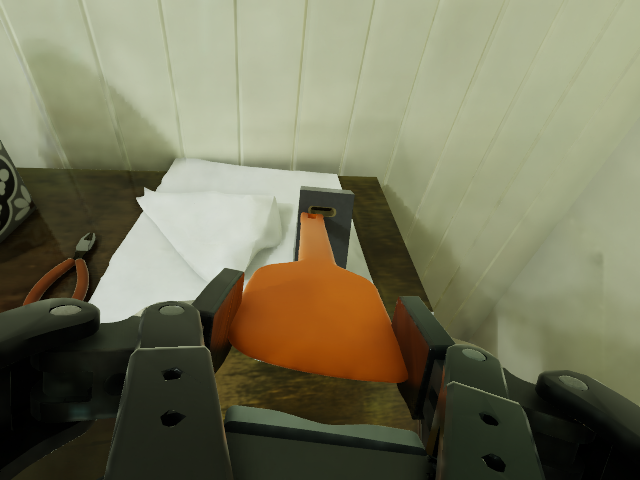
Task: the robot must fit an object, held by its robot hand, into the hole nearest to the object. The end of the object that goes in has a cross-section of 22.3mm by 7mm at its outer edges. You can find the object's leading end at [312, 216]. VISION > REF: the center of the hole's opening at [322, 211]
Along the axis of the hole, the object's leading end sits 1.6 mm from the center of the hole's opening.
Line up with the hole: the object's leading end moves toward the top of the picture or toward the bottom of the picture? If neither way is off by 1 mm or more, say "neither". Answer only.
up

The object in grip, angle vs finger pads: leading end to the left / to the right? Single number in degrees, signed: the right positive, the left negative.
-2

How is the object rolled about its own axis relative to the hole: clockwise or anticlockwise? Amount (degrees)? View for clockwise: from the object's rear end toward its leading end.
clockwise, 1 degree

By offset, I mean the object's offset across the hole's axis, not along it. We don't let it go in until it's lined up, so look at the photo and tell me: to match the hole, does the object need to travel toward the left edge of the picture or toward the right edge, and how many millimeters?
Toward the right edge, 10.0 mm

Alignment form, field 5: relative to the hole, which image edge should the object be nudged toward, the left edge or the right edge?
Right edge

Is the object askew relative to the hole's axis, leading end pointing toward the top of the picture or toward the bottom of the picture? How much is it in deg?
down, 1 degree

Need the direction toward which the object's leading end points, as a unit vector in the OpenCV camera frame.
[-0.03, -0.24, 0.97]

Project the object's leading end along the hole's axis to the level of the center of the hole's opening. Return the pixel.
[312, 215]

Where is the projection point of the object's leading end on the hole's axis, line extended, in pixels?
[322, 211]

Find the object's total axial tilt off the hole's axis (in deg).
1 degree
